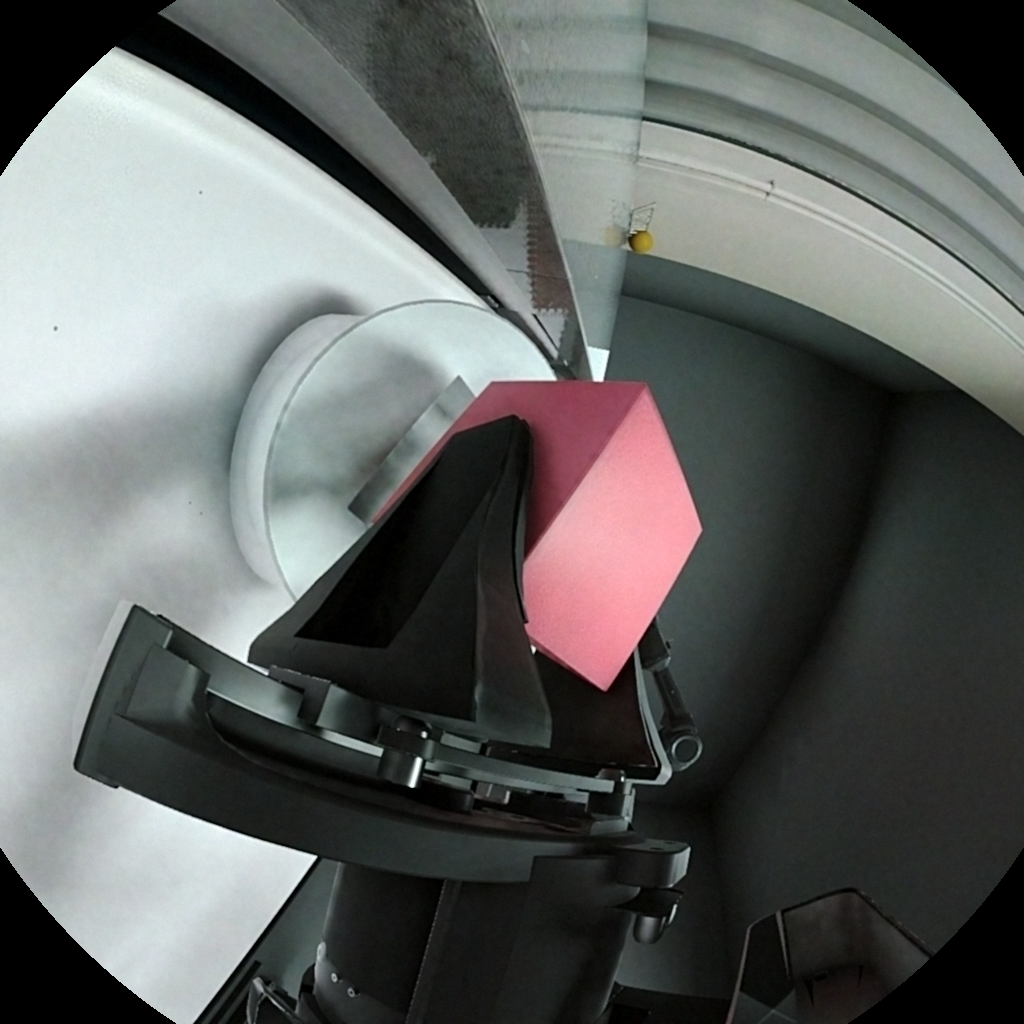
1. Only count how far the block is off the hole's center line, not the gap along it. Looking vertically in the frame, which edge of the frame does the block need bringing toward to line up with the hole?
The top edge
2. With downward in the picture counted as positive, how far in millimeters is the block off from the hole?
+1.1 mm
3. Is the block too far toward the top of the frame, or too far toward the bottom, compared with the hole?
Too far toward the bottom
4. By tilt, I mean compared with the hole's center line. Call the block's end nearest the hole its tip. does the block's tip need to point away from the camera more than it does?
no
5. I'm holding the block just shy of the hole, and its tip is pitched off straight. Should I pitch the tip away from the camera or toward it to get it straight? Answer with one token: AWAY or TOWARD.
TOWARD
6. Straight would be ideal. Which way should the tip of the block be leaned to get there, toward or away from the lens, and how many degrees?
Toward the lens, 4°
